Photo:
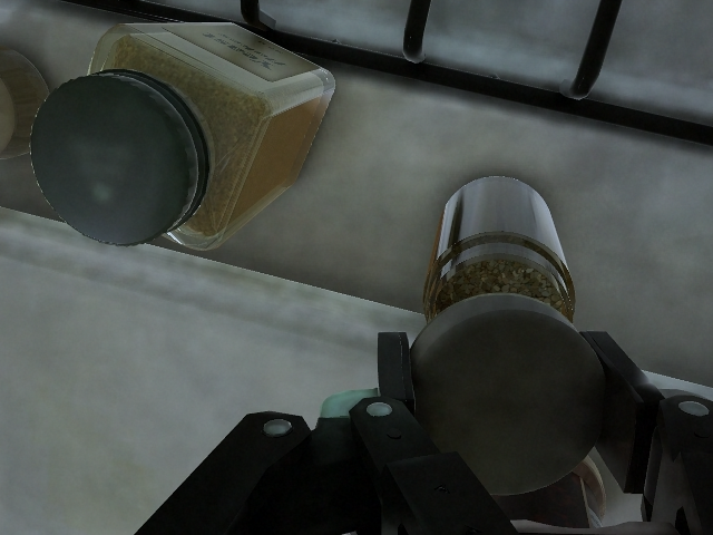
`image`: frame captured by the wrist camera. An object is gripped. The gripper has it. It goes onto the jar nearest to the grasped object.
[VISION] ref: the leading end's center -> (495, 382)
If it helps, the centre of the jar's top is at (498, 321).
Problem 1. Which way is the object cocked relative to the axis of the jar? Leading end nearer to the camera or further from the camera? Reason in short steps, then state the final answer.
Leading end at (495, 382)
10 mm back along its center line: (504, 400)
If it were straight, that would be at (496, 404)
The difference has a component of 4.1 px nearer to the camera
At about 3.84 px/mm, that's 4.1 / 3.84 = 1.1 mm
Its tail end leans asin(1.1 / 10) = 6° that way, so its leading end points further from the camera
Answer: Further
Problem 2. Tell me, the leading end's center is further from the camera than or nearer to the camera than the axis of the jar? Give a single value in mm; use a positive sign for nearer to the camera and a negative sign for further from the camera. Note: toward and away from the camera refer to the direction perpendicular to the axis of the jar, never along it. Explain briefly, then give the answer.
Leading end at (495, 382), jar at (498, 321)
Gap along the axis ≈ 24.4 mm
Pushed straight on, it lands at (494, 337)
Its miss has a component of 15.8 px further from the camera
Scale that way ≈ 3.31 px/mm
Offset = 15.8 / 3.31 = 4.8 mm
Answer: -4.8
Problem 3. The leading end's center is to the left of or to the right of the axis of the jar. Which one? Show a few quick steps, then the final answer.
Leading end at (495, 382), jar at (498, 321)
Gap along the axis ≈ 24.4 mm
Pushed straight on, it lands at (494, 337)
Its miss has a component of 3.7 px to the left
Scale that way ≈ 3.73 px/mm
Offset = 3.7 / 3.73 = 1.0 mm
Answer: Left
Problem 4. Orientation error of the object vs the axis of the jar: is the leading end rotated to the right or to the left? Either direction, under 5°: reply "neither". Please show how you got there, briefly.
Leading end at (495, 382)
10 mm back along its center line: (504, 400)
If it were straight, that would be at (496, 404)
The difference has a component of 8.3 px to the right
At about 4.52 px/mm, that's 8.3 / 4.52 = 1.8 mm
Its tail end leans asin(1.8 / 10) = 10° that way, so its leading end points to the left
Answer: Left
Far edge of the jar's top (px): (499, 385)
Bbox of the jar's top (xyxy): [425, 253, 573, 385]
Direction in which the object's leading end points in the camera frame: [0.01, -0.23, 0.97]
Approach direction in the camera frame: [0.18, -0.35, 0.92]
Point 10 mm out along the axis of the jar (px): (498, 337)
